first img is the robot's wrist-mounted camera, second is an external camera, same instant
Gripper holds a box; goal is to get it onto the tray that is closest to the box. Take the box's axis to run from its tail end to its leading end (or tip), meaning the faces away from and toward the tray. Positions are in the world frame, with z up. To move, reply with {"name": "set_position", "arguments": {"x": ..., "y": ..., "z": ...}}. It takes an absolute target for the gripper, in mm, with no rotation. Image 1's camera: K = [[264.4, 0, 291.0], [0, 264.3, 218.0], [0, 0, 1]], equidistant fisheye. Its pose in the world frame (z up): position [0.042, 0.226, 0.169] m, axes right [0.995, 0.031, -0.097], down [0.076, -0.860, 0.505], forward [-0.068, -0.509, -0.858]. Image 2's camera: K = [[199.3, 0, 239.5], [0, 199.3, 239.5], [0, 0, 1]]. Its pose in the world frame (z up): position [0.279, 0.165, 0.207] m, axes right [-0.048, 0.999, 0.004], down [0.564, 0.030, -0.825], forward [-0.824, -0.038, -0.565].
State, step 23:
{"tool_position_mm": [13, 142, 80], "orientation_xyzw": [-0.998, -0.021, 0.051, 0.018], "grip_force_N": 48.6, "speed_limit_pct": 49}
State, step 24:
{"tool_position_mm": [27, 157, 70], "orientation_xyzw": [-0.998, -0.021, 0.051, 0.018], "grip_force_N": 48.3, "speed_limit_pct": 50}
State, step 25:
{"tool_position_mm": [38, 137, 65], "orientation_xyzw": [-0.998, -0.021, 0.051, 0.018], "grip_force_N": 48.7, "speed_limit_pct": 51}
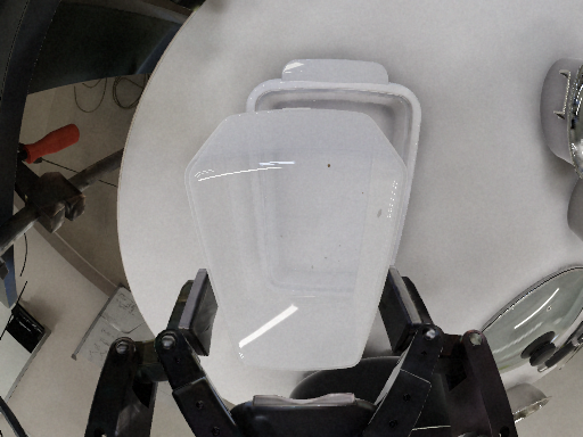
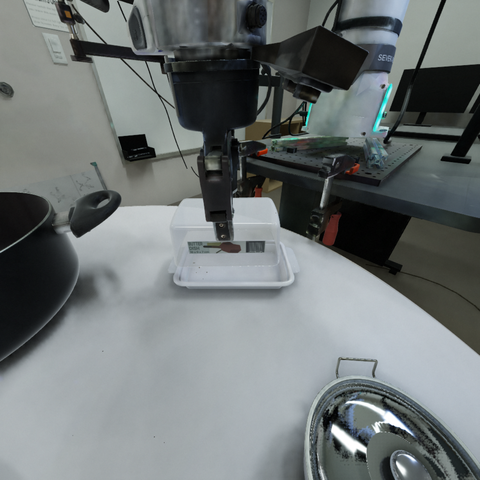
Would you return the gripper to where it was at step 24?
{"name": "set_position", "arguments": {"x": 27, "y": 157, "z": 70}}

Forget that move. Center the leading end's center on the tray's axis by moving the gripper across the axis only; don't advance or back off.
{"name": "set_position", "arguments": {"x": 58, "y": 148, "z": 65}}
